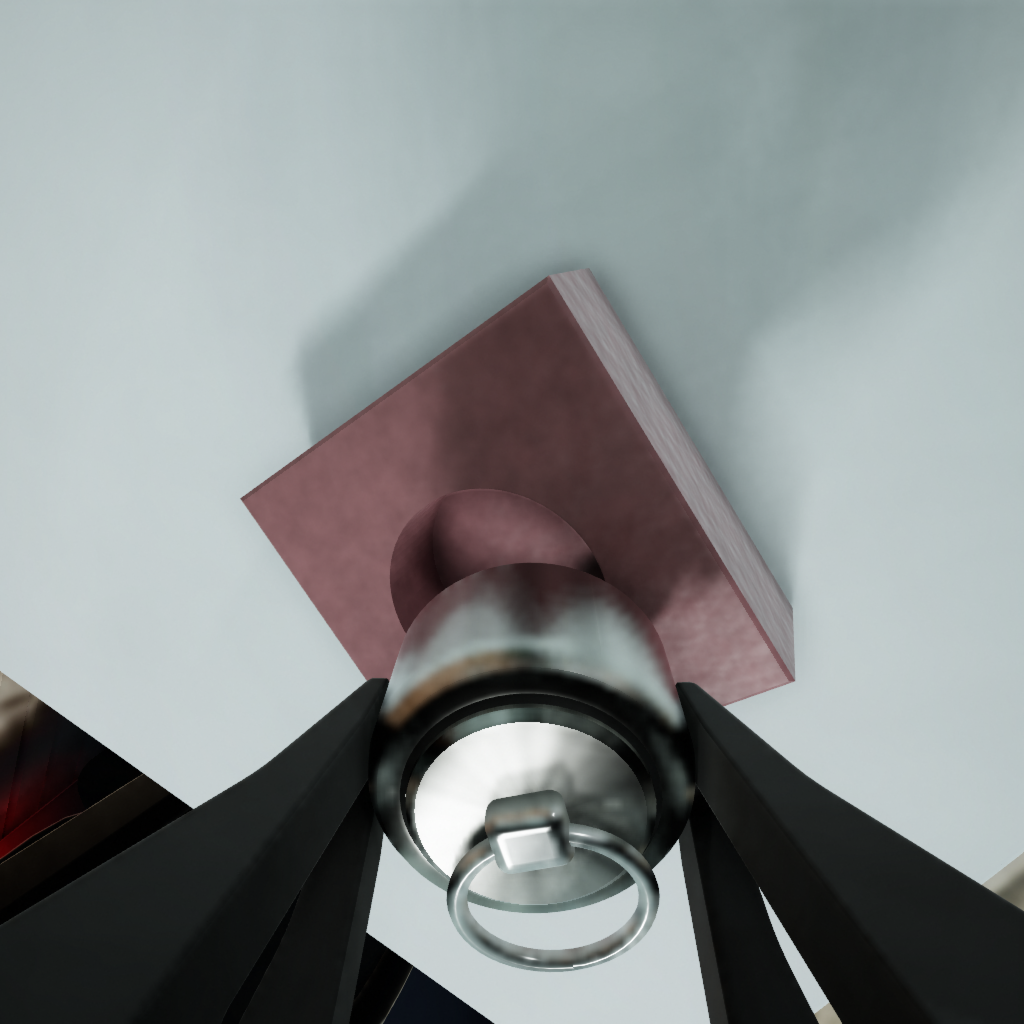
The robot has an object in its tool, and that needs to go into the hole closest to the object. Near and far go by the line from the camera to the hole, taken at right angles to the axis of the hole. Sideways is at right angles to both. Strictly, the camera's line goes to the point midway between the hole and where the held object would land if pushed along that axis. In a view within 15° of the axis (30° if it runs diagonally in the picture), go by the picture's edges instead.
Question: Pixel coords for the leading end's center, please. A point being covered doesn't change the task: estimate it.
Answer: (531, 683)

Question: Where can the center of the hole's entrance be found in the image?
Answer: (494, 599)

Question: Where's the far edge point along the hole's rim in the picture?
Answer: (446, 677)

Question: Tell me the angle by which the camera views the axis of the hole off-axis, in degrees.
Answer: 34°

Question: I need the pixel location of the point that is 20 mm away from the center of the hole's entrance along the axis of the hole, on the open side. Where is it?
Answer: (454, 651)

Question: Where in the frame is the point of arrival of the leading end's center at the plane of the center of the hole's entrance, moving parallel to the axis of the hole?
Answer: (564, 623)

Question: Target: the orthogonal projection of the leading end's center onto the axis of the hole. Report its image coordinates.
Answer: (452, 654)

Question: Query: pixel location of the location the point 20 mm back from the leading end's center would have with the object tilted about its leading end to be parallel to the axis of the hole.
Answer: (489, 760)
